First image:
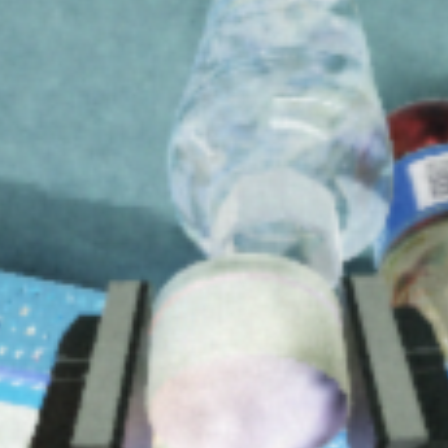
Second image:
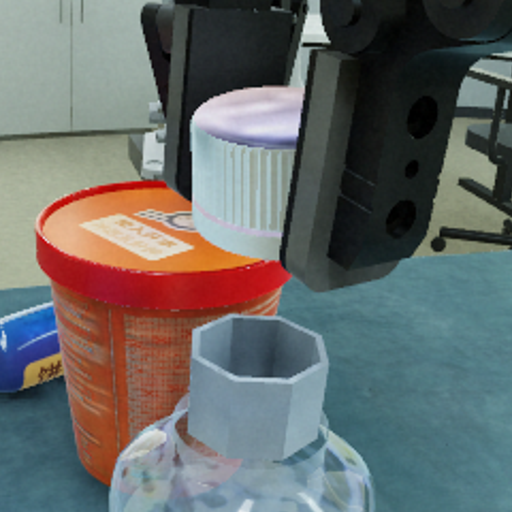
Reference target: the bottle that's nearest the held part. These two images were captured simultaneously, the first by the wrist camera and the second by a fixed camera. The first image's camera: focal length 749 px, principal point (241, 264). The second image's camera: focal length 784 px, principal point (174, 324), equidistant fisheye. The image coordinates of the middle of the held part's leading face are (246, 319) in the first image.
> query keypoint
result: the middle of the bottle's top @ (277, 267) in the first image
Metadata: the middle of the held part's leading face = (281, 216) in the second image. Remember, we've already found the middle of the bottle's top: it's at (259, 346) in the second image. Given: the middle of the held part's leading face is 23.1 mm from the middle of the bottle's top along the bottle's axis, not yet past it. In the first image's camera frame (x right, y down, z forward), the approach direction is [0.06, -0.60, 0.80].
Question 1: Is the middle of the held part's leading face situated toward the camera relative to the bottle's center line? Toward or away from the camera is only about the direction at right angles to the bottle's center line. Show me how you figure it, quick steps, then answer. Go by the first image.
The first image: leading end at (246, 319), bottle at (277, 267)
The second image: leading end at (281, 216), bottle at (259, 346)
Let g be the gap along the axis, d the offset away from the first image's camera, and s the offset to the right in the first image
s ≈ -5.2 mm
In the first image it looks 9.2 mm out along the axis: 0.6 g + 0.8 d + 0.02 s = 9.2
In the second image it looks 23.9 mm out along the axis: 0.87 g - 0.28 d - 0.4 s = 23.9
Solving: g = 23.2 mm, d = -5.8 mm
Final answer: Yes

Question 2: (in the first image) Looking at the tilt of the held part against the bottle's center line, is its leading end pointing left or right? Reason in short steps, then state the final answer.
Leading end at (246, 319)
20 mm back along its center line: (249, 418)
If it were straight, that would be at (239, 407)
The difference has a component of 10.4 px right
At about 6.57 px/mm, that's 10.4 / 6.57 = 1.6 mm
Its back end leans asin(1.6 / 20) = 5° that way, so its leading end points left
Final answer: Left

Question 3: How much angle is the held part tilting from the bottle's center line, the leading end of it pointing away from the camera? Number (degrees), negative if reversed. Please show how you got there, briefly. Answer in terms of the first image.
If it were straight, the held part would be seen about 41° from end-on
It's seen about 49° from end-on
Its back end leans 49 - 41 = 8° away from the camera, so its leading end points toward the camera
Final answer: -8
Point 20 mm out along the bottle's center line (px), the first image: (274, 334)
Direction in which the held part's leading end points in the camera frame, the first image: [-0.02, -0.70, 0.71]
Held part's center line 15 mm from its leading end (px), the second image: (282, 140)
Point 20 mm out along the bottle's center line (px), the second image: (268, 246)
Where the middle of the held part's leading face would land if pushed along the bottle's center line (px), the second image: (270, 328)
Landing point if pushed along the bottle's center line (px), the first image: (252, 242)

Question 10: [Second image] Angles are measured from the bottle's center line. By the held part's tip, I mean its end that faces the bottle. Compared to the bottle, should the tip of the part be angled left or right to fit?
Left.

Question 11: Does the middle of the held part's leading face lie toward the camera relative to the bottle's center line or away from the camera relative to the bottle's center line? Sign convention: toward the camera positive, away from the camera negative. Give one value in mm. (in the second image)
-7.6

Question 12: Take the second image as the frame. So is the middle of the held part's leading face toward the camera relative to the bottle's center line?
No
